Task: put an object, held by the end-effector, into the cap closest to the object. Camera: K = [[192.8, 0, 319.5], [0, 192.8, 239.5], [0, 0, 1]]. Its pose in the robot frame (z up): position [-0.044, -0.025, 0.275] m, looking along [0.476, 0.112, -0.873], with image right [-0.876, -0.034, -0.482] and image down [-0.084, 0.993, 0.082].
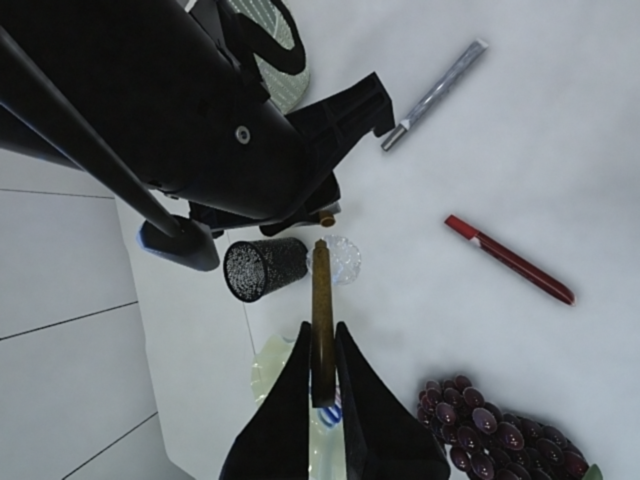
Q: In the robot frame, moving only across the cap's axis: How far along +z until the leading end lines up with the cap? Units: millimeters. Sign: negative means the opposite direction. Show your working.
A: Move right ≈ 9.0 mm, along [-0.86, -0.22, -0.46]
Move to the far side ≈ 1.0 mm, along [0.23, 0.64, -0.74]
z: 9.0 × -0.46 + 1.0 × -0.74 = -4.9 mm
Answer: -4.9
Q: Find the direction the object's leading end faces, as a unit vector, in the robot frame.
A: [0.37, -0.72, -0.59]
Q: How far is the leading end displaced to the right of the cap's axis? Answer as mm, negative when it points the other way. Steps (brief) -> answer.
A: Leading end at x=320, y=238, cap at x=328, y=222
Gap along the axis ≈ 17.1 mm
Pushed straight in, it lands at x=318, y=223
Its miss has a component of 9.7 px left
Scale that way ≈ 1.08 px/mm
Offset = 9.7 / 1.08 = 9.0 mm
Answer: -9.0
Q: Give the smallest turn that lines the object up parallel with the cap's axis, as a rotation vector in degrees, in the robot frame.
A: [-5, -5, 3]
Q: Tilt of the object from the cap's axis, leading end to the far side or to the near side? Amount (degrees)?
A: 4° to the far side
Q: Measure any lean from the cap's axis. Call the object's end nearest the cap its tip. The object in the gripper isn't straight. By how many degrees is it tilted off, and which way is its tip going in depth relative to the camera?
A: 4°, tip away from the camera
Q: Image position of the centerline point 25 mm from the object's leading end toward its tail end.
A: x=321, y=263
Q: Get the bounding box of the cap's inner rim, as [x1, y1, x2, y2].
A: [321, 218, 334, 226]
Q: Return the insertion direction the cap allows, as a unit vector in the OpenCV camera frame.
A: [-0.14, -0.81, 0.57]
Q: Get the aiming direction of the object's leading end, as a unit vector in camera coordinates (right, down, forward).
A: [-0.01, -0.79, 0.61]
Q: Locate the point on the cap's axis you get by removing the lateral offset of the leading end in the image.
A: x=331, y=237
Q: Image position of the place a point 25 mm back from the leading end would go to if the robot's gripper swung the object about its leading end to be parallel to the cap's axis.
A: x=325, y=264
